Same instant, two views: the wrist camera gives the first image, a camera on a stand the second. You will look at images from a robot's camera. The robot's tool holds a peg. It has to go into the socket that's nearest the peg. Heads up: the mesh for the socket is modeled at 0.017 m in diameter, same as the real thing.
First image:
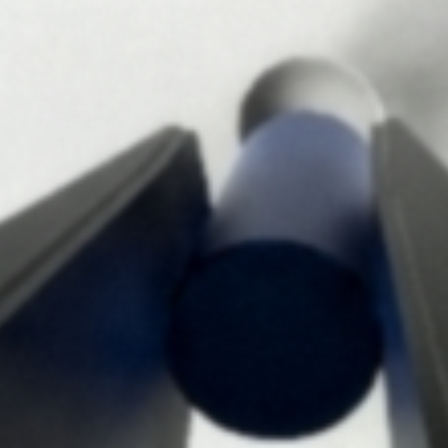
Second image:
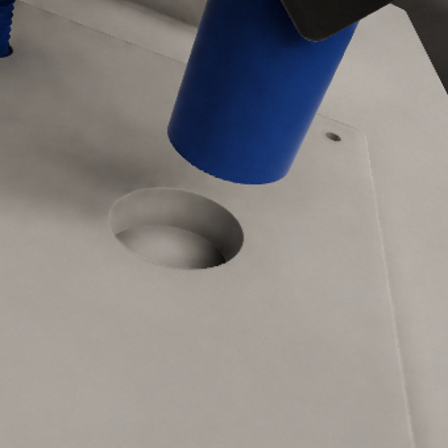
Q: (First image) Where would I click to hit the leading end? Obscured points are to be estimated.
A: (306, 181)

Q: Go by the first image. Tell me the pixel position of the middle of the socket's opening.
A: (311, 127)

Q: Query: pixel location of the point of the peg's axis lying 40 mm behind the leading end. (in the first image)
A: (280, 304)

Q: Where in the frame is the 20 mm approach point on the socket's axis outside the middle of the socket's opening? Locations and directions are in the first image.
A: (313, 169)

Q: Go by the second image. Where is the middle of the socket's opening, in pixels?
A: (180, 225)

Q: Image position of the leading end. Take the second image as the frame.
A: (231, 147)

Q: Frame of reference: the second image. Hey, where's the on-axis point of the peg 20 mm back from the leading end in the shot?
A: (284, 13)

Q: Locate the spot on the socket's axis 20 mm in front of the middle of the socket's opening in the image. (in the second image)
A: (222, 104)

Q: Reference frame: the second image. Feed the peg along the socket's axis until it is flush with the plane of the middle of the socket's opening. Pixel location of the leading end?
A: (203, 225)

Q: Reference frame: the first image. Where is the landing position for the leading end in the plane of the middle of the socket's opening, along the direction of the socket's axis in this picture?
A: (305, 151)

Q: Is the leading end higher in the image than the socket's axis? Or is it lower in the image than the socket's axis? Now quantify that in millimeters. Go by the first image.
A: lower, 3 mm

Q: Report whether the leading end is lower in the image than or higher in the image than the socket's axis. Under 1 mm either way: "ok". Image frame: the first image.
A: lower

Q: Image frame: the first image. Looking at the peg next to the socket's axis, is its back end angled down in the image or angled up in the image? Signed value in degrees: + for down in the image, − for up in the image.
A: -1

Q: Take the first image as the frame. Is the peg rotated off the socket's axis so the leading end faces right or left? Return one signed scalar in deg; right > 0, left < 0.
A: 3
